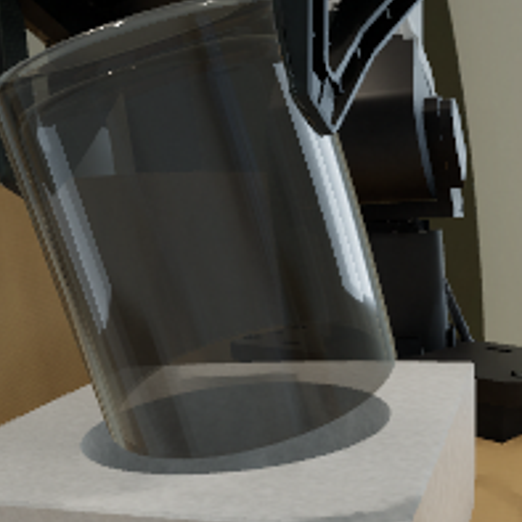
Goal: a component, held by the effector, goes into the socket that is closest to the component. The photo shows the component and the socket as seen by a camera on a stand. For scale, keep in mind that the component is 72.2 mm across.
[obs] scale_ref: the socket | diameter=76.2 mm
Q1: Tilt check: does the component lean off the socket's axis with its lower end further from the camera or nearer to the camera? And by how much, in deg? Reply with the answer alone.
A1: 10° further
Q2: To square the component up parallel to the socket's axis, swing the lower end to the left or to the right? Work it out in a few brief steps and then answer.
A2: Lower end at [248, 379]
50 mm back along its center line: [185, 181]
If it were straight, that would be at [221, 173]
The difference has a component of 36.2 px to the left
At about 4.46 px/mm, that's 36.2 / 4.46 = 8.1 mm
Its back end leans asin(8.1 / 50) = 9° that way, so its lower end points to the right
Final answer: Left
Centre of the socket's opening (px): [234, 419]
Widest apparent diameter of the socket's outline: 312 px
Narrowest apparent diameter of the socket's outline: 86 px
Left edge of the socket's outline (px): [82, 437]
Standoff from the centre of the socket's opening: 9.4 mm
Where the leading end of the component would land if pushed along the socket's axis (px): [252, 415]
